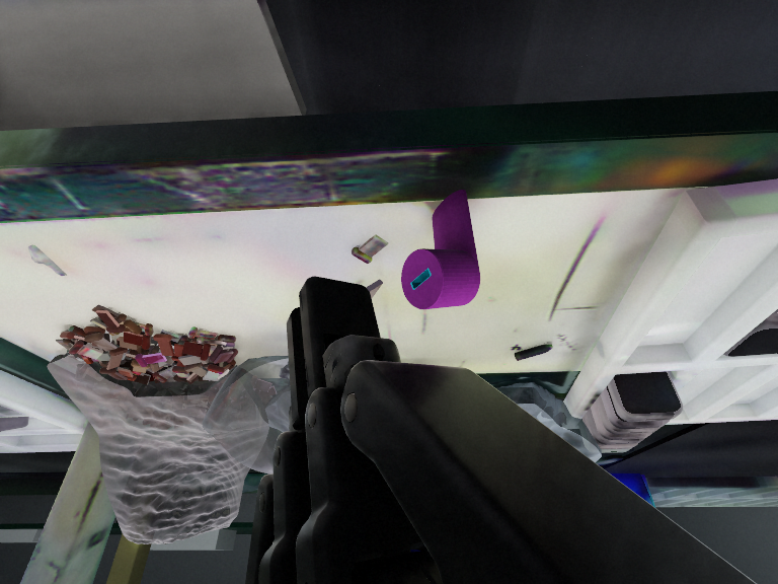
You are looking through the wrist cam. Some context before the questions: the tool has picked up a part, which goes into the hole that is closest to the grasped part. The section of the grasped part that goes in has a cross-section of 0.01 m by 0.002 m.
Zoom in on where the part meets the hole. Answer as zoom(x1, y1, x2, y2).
zoom(340, 250, 460, 370)
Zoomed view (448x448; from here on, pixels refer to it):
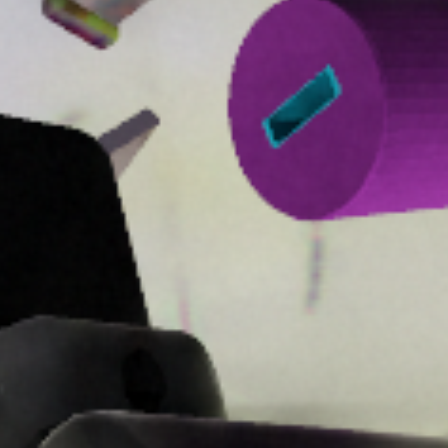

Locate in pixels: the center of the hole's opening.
[300, 108]

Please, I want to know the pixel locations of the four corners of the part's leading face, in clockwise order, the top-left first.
[147, 106], [162, 121], [116, 183], [103, 170]

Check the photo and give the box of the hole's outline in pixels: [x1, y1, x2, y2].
[266, 69, 337, 145]

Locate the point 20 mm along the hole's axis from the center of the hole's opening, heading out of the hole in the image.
[157, 113]

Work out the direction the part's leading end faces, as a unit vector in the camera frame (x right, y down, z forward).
[0.55, -0.36, 0.75]

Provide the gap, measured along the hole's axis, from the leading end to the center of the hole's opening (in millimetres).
24.5 mm

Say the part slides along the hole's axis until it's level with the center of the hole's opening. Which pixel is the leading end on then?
[311, 136]

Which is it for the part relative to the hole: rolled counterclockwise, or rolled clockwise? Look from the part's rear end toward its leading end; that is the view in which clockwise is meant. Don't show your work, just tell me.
Counterclockwise

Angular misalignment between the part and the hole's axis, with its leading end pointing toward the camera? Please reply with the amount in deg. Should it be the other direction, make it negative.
-15

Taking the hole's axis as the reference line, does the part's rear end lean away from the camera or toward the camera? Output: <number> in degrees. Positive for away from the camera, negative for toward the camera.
-15

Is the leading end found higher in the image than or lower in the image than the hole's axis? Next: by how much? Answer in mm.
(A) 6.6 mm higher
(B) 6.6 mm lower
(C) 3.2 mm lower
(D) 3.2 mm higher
C

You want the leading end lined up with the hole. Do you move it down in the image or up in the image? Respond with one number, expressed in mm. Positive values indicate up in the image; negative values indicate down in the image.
3.2

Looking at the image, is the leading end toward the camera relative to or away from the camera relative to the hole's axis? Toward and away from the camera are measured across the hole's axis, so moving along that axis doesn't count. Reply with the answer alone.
Toward

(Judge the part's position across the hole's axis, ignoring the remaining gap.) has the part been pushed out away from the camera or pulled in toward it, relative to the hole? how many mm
pulled in toward the camera, 1.4 mm

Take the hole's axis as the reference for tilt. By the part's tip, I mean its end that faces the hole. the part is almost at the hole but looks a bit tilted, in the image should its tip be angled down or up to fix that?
its tip should be angled down.

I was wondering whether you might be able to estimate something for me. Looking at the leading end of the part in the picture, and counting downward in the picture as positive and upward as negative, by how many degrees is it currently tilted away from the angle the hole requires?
-19°

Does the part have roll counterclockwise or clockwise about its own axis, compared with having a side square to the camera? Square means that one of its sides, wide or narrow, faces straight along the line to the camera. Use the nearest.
Counterclockwise
